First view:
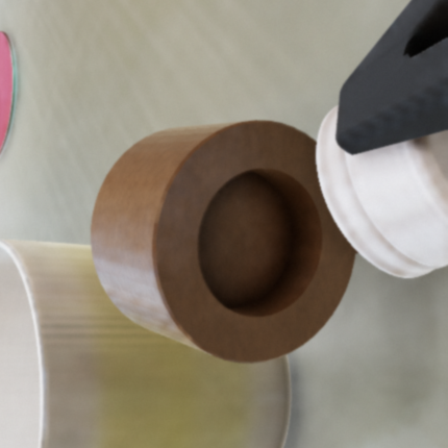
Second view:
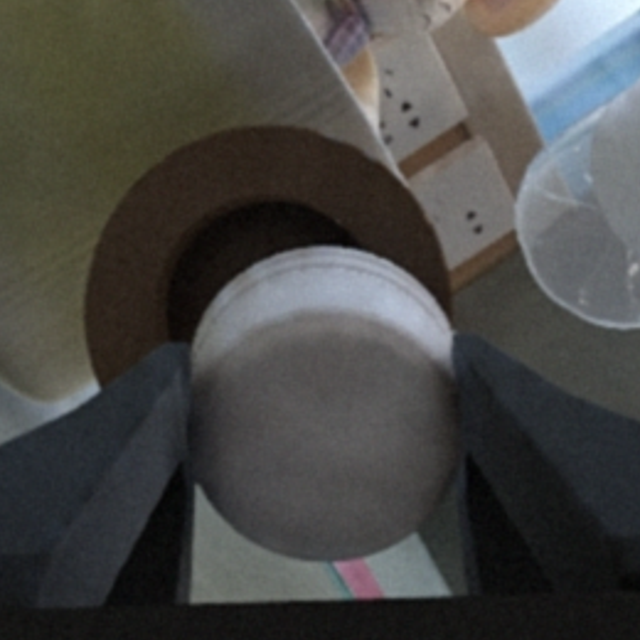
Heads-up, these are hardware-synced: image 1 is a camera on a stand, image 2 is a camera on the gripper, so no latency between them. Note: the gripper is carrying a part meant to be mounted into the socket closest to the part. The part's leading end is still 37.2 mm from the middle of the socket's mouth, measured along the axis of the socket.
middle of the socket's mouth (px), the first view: [261, 243]
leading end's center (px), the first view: [381, 188]
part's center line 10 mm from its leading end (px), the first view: [434, 166]
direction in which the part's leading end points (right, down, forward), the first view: [-0.49, 0.31, 0.81]
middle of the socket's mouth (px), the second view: [266, 308]
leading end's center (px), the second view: [323, 372]
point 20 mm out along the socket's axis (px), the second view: [250, 305]
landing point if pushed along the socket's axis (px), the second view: [341, 367]
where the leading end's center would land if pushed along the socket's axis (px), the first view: [248, 183]
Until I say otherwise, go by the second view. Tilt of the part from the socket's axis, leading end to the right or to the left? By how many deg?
left, 4°
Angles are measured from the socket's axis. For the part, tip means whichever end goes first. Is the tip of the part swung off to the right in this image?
No.
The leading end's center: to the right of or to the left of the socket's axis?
right
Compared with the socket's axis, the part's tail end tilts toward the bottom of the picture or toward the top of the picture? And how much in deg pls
down, 24°
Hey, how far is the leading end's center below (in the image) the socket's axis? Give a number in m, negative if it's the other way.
0.0082
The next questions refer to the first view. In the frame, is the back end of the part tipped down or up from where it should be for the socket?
up
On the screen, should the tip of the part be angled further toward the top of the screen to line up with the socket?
Yes
